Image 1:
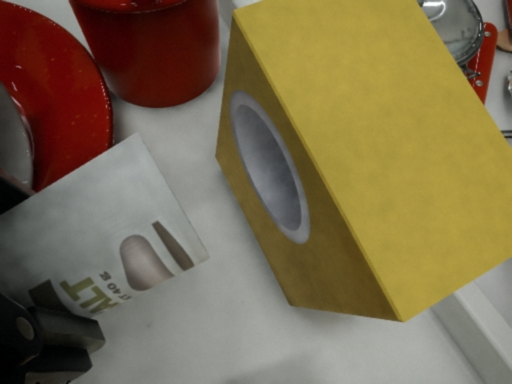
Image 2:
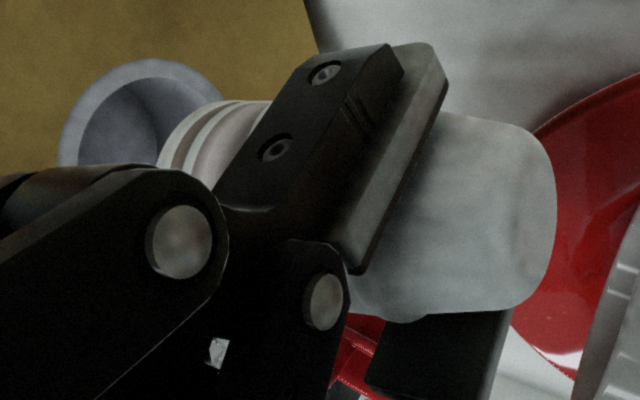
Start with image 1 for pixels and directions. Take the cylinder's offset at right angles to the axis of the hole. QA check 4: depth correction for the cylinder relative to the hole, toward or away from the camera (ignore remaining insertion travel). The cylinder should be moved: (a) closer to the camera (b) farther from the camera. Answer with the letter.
b
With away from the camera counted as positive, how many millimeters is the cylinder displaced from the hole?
-2 mm
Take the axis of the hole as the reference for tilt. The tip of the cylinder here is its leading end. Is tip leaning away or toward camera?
toward
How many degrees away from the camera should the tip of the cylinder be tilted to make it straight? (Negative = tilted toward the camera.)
3°
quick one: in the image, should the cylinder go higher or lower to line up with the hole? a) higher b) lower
b
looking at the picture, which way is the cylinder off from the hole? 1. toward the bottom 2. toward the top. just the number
2
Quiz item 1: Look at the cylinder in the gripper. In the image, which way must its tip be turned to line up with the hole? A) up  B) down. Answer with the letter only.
B
